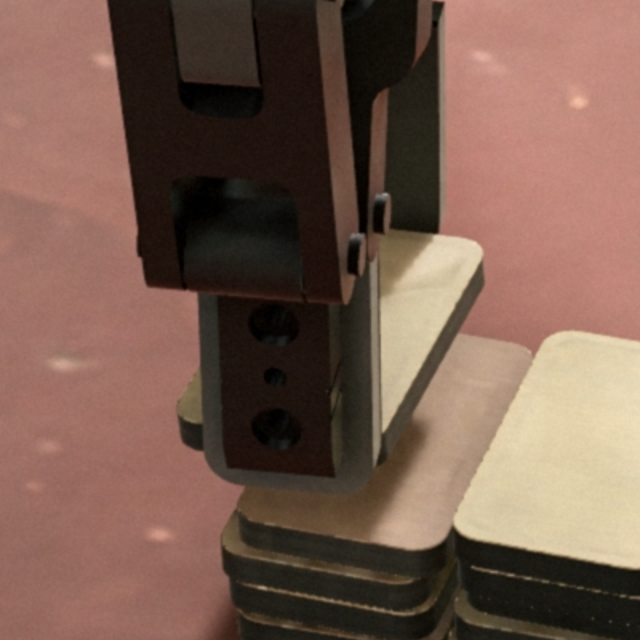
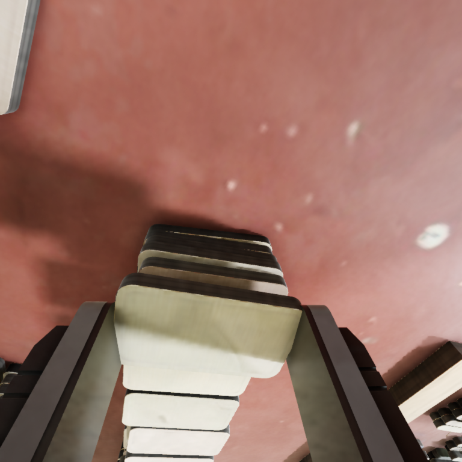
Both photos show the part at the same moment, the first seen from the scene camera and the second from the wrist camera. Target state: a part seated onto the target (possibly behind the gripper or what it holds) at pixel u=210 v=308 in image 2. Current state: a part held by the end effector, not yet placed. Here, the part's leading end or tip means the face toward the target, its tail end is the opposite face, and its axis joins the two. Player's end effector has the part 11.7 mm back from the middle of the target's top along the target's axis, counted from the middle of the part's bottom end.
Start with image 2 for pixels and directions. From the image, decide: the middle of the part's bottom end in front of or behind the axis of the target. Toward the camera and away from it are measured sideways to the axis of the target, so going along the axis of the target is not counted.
in front
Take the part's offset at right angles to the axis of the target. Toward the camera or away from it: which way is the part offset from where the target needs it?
Toward
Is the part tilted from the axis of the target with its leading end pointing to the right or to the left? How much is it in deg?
left, 0.3°
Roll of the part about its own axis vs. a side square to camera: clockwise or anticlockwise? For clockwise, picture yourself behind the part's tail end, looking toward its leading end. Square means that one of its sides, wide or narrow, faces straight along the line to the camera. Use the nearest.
clockwise
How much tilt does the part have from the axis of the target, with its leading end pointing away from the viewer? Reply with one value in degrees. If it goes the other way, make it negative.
3.7
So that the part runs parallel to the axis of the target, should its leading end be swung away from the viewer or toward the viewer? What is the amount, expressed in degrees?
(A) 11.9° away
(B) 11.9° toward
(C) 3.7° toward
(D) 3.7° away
C
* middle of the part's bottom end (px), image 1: [335, 357]
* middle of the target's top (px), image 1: [387, 429]
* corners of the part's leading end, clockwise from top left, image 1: [294, 245], [493, 270], [378, 477], [170, 448]
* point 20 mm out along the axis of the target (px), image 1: [385, 307]
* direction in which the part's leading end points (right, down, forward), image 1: [0.10, 0.82, 0.56]
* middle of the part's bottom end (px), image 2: [208, 324]
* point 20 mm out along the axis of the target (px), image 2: [209, 366]
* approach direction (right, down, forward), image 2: [-0.06, -0.53, 0.85]
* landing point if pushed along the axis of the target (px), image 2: [208, 293]
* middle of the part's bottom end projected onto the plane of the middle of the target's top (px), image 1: [337, 428]
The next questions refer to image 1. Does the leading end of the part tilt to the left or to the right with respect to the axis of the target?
right
